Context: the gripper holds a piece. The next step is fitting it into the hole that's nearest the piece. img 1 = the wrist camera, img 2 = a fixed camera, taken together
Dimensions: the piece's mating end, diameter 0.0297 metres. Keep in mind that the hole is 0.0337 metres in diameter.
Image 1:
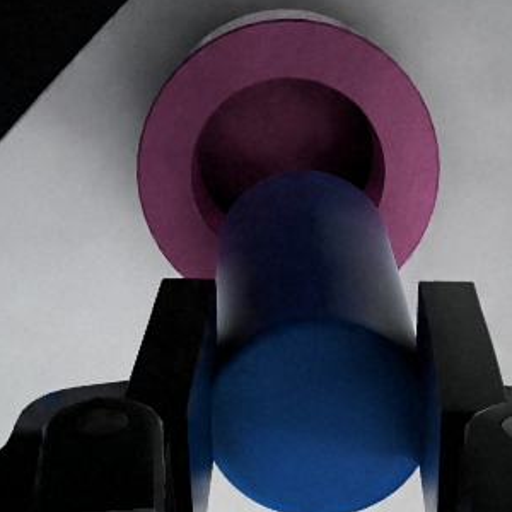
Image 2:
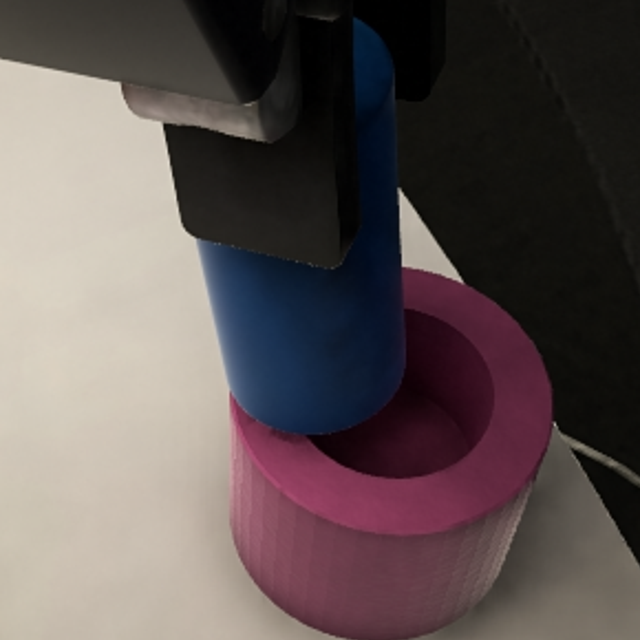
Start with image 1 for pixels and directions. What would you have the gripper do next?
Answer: Swing the piece's back end 8° toward the top of the picture, pivoting on its leading end. Shift the piece 0.27 cm left and 1.24 cm toward the top of the picture. Then push it straight in.
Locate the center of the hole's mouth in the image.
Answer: (287, 174)
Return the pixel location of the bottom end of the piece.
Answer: (302, 248)
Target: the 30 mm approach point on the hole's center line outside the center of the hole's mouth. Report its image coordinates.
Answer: (291, 208)
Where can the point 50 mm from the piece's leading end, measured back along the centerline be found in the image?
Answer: (311, 384)
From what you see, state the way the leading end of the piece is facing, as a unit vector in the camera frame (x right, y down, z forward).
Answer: [0.03, -0.41, 0.91]
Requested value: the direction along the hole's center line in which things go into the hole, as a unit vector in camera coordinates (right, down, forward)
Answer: [0.03, -0.28, 0.96]
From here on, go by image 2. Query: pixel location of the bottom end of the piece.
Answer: (315, 364)
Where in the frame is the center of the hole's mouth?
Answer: (391, 388)
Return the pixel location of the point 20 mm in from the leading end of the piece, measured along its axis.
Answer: (305, 282)
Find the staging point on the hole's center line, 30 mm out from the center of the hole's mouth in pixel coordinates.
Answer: (412, 274)
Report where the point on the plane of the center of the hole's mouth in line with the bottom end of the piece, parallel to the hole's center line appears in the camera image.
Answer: (314, 375)
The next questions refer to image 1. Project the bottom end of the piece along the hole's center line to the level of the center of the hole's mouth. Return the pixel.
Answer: (302, 244)
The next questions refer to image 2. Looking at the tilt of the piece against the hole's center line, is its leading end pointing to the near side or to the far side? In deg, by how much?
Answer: Near side, 2°
